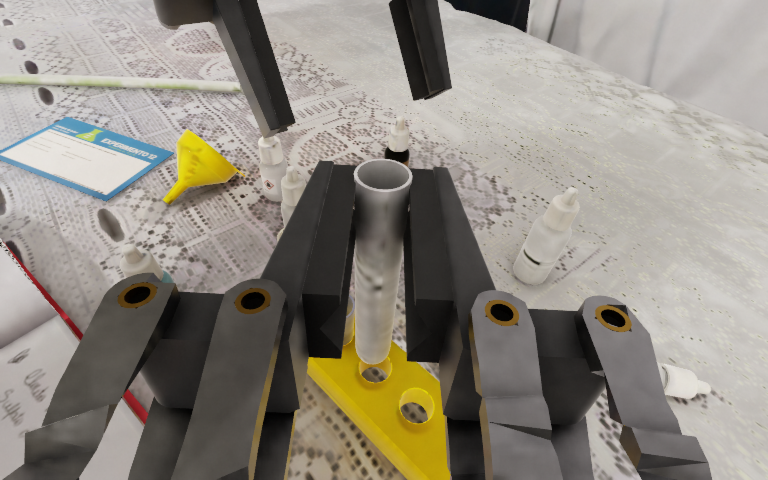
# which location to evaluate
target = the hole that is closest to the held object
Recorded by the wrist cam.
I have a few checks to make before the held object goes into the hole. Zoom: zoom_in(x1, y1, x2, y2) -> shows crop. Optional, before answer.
zoom_in(270, 280, 450, 460)
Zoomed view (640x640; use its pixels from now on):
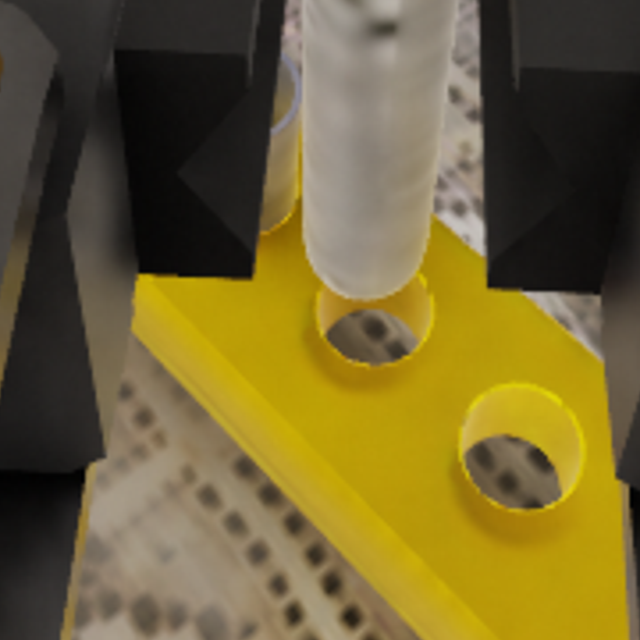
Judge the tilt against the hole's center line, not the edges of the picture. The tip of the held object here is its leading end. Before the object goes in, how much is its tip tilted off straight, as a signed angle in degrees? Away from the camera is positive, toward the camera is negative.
-4°
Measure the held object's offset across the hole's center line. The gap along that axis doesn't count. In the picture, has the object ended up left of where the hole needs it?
Yes
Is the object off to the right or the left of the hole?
It's off to the left.
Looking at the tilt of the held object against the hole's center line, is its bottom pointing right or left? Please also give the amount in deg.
Right, 1°
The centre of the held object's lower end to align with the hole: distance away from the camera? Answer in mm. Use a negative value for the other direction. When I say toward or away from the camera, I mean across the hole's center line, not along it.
2.6
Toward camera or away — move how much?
2.6 mm away from the camera.
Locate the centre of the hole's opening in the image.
[375, 308]
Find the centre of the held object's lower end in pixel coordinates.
[364, 258]
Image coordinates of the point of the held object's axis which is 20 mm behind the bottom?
[369, 170]
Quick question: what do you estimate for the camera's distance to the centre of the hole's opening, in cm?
20.6 cm
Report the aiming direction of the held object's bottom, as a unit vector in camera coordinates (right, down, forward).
[-0.05, 0.72, 0.69]
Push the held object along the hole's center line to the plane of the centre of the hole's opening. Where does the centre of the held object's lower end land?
[359, 324]
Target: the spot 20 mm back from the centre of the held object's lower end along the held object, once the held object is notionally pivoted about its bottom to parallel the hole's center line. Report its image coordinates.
[371, 180]
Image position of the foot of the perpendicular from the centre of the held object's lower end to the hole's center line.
[381, 242]
